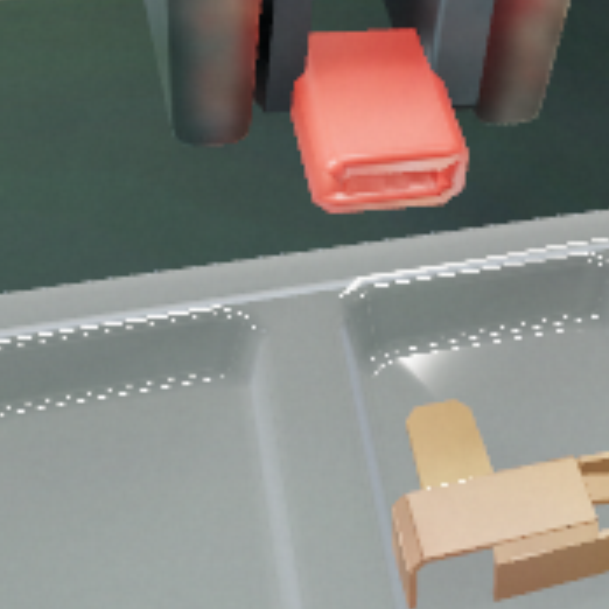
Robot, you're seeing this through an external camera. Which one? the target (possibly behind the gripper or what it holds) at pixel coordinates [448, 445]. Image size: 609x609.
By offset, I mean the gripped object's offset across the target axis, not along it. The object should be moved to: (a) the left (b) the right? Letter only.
b
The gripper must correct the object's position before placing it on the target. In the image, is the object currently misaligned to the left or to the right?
To the left
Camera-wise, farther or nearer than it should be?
Nearer
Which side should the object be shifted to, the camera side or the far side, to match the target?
The far side, 0.9 mm.
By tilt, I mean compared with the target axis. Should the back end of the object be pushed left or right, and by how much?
Left, 6.3°
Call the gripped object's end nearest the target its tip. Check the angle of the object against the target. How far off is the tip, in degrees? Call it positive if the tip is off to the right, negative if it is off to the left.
-6.3°
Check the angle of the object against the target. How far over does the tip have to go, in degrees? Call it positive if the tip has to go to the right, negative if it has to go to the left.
+6.3°
